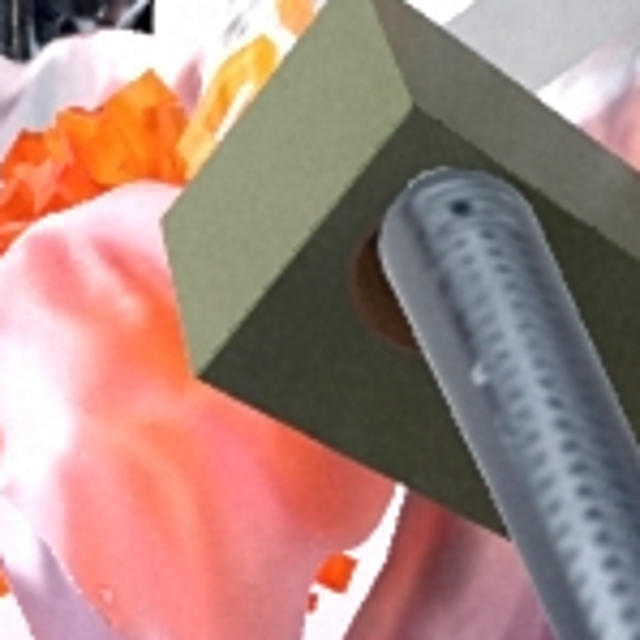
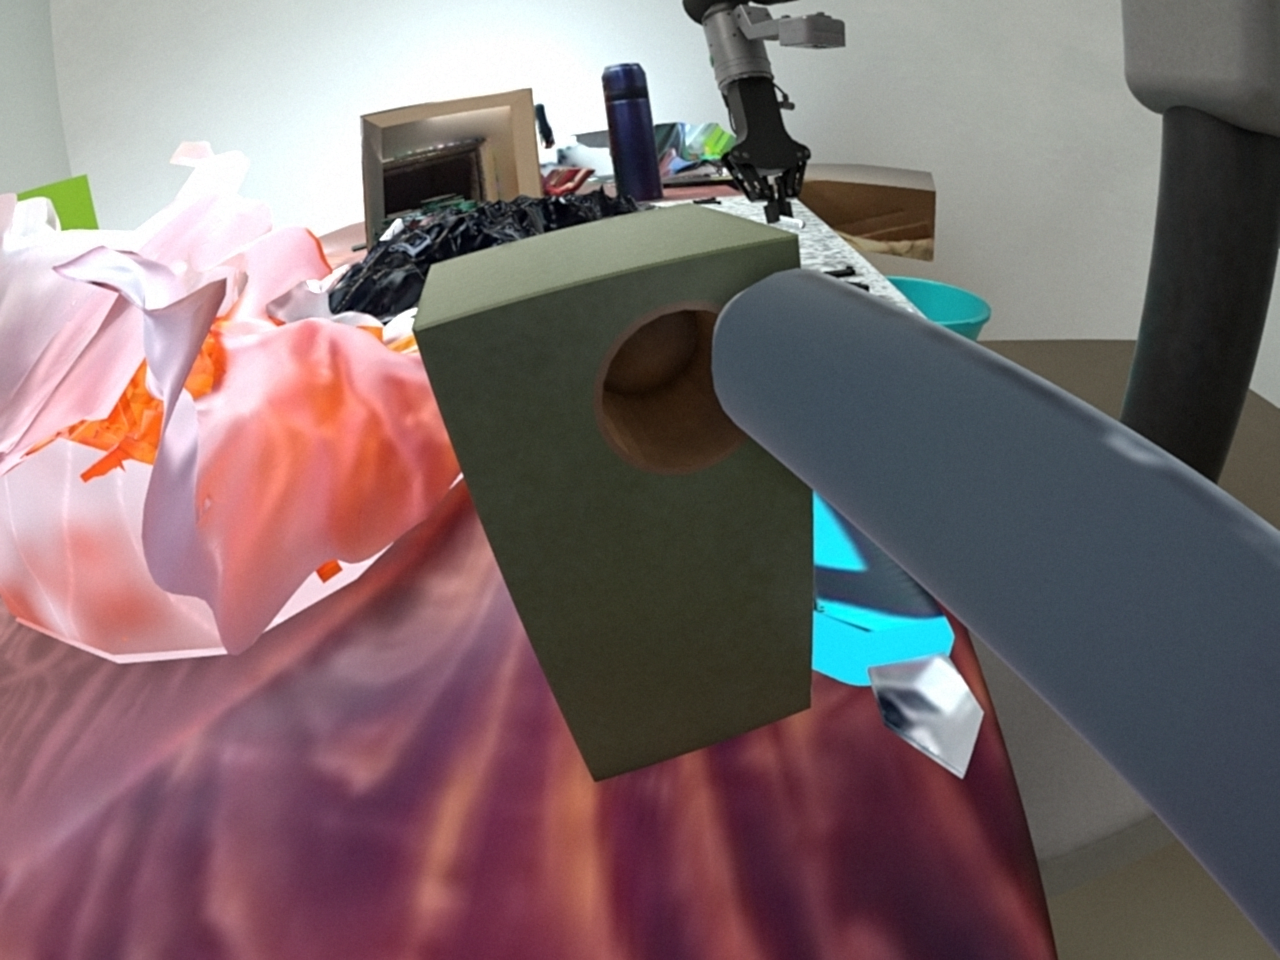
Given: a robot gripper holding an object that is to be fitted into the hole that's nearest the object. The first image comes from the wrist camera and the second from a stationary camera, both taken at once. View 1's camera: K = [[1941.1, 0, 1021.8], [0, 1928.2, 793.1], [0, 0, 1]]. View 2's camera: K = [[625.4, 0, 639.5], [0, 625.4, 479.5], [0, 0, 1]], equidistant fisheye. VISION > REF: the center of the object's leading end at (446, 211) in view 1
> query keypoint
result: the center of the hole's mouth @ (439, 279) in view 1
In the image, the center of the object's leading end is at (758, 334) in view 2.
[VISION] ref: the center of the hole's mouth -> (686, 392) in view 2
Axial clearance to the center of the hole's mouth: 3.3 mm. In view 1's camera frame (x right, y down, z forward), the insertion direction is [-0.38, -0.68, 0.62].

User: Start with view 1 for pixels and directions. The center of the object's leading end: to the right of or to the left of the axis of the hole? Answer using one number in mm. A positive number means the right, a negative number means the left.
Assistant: 4.7

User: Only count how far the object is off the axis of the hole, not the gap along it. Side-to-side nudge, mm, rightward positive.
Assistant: -4.7 mm

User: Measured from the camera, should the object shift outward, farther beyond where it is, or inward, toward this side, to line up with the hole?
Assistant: Outward

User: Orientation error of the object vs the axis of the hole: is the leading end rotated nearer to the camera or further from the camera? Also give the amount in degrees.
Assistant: Further, 1 deg
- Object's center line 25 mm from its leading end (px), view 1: (481, 295)
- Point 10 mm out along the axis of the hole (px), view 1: (452, 313)
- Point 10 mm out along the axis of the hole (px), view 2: (710, 420)
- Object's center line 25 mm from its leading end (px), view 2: (855, 399)
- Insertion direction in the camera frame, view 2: [-0.26, -0.49, 0.83]
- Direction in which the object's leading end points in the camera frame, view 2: [-0.27, -0.47, 0.84]
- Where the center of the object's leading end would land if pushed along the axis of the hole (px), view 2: (748, 327)
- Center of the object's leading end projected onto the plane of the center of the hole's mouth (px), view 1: (442, 200)
